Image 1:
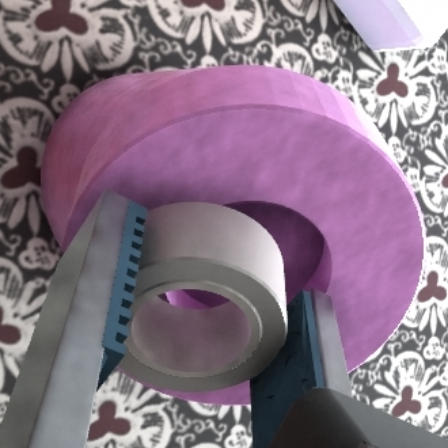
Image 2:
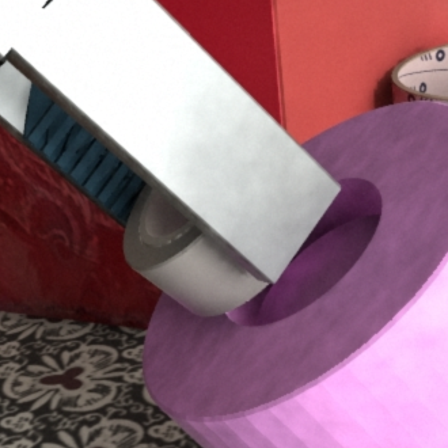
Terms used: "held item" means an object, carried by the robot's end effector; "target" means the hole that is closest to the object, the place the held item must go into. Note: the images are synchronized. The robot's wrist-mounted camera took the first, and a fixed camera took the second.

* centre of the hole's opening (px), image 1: (248, 274)
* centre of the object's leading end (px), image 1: (196, 270)
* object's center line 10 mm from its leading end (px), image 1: (193, 302)
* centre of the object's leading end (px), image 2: (249, 238)
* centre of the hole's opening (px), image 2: (299, 250)
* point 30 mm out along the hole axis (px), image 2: (208, 148)
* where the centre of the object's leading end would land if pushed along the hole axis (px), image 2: (261, 251)
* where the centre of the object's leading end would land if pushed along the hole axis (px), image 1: (195, 260)

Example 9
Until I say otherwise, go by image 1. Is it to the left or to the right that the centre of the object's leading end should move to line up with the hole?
right

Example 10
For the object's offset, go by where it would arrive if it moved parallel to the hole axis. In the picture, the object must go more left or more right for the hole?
More right

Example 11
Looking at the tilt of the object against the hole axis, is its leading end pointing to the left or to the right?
right

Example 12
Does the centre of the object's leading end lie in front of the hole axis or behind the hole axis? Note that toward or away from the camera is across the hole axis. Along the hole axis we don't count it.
in front

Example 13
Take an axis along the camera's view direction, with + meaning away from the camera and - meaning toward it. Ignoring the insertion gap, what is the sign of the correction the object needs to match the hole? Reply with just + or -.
+

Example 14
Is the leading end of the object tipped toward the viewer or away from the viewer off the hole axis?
toward

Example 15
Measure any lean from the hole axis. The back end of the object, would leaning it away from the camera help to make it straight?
No
